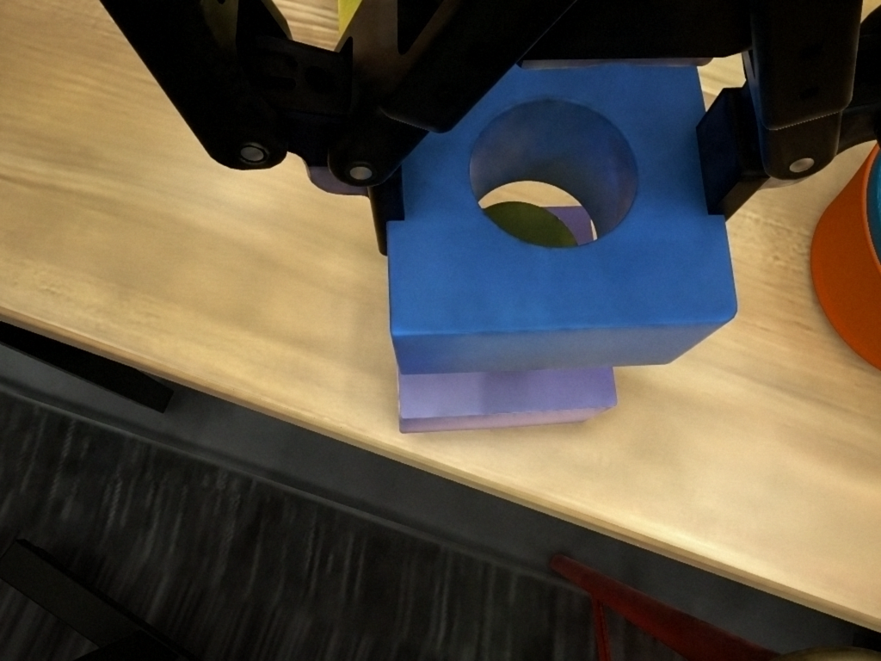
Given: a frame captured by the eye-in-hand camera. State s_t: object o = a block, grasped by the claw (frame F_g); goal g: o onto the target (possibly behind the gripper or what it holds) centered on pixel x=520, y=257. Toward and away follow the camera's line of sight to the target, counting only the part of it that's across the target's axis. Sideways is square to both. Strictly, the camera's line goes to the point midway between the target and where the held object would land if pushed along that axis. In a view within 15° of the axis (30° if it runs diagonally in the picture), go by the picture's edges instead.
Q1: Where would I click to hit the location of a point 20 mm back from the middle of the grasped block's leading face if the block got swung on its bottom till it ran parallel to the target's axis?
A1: [545, 207]
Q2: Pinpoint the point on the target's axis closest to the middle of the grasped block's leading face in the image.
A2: [526, 245]
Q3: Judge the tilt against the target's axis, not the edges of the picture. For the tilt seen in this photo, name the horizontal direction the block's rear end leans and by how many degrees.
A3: Left, 3°
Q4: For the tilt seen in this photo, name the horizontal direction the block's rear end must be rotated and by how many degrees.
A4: Right, 3°
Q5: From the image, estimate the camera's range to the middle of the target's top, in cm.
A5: 18.8 cm
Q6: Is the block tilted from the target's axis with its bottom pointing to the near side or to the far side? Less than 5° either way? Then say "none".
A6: none
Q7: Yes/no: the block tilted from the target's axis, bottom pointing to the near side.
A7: no
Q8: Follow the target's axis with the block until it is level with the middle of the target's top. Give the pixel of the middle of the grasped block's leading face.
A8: [522, 252]
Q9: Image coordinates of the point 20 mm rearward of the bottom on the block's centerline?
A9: [540, 207]
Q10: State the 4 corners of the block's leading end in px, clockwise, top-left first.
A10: [393, 129], [642, 121], [680, 364], [399, 376]
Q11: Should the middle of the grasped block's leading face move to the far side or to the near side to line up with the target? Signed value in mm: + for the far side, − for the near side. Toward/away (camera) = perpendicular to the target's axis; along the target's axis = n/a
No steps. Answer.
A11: -2
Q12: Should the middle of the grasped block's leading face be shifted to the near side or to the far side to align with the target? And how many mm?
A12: near side, 2 mm
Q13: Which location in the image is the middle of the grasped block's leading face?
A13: [528, 240]
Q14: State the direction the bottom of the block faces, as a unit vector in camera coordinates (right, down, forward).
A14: [-0.01, 0.28, 0.96]
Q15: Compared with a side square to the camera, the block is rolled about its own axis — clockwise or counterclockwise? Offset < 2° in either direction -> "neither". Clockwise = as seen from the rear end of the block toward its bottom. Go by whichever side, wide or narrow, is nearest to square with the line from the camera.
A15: counterclockwise
